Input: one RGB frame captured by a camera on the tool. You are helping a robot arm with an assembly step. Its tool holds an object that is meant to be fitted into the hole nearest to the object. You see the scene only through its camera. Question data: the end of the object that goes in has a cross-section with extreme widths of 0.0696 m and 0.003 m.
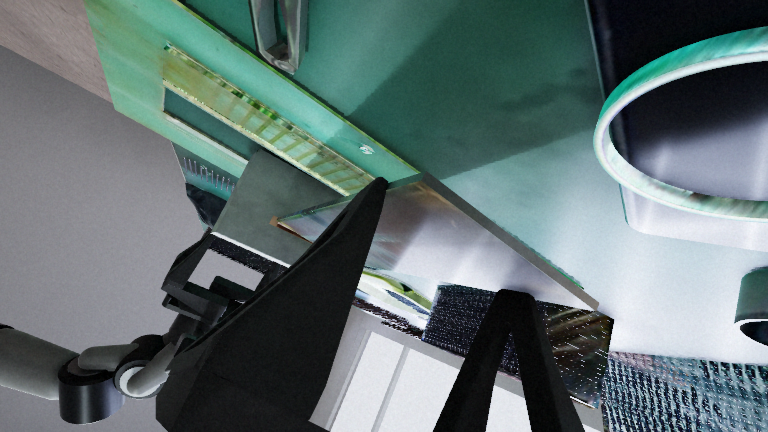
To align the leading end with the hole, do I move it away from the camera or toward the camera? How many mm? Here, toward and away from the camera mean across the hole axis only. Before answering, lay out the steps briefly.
Leading end at [311, 240], hole at [314, 240]
Gap along the axis ≈ 7.9 mm
Pushed straight in, it lands at [308, 240]
Its miss has a component of 6.2 px toward the camera
Scale that way ≈ 1.07 px/mm
Offset = 6.2 / 1.07 = 5.8 mm
So: Away, 5.8 mm
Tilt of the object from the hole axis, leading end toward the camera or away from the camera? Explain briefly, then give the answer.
If it were straight, the object would be seen about 18° from end-on
It's seen about 12° from end-on
Its back end leans 18 - 12 = 6° toward the camera, so its leading end points away from the camera
So: Away
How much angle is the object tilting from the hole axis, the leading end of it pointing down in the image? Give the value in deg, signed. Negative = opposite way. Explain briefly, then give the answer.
Leading end at [311, 240]
50 mm back along its center line: [325, 240]
If it were straight, that would be at [331, 239]
The difference has a component of 0.7 px down in the image
At about 1.29 px/mm, that's 0.7 / 1.29 = 0.5 mm
Its back end leans asin(0.5 / 50) = 1° that way, so its leading end points up in the image
So: -1
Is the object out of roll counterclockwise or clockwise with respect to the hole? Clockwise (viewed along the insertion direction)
Clockwise
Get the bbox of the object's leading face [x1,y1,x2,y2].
[276, 217, 343, 261]
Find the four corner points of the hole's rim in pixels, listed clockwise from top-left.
[279, 219], [349, 253], [346, 260], [276, 226]
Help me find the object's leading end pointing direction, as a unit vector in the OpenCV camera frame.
[-0.38, 0.05, 0.92]
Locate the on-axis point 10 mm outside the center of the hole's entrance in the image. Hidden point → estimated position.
[318, 240]
